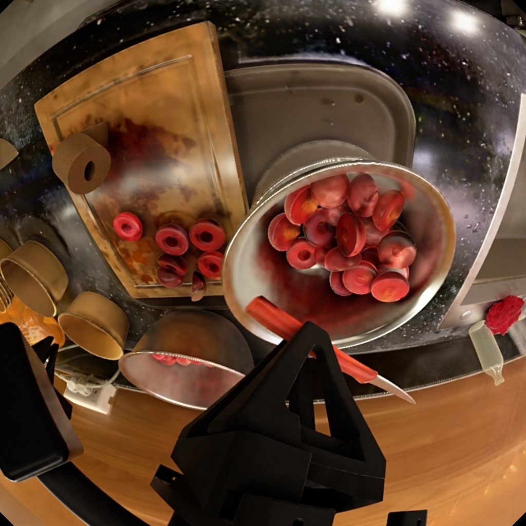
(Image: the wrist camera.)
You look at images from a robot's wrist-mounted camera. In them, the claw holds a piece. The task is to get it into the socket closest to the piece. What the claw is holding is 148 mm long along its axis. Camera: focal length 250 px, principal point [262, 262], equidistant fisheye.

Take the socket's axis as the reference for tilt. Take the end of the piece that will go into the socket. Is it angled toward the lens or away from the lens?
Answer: Toward the lens
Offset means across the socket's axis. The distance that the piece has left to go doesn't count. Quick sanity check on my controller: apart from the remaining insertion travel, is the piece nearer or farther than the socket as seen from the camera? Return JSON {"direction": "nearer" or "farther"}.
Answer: {"direction": "nearer"}
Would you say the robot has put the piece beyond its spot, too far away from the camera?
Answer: No
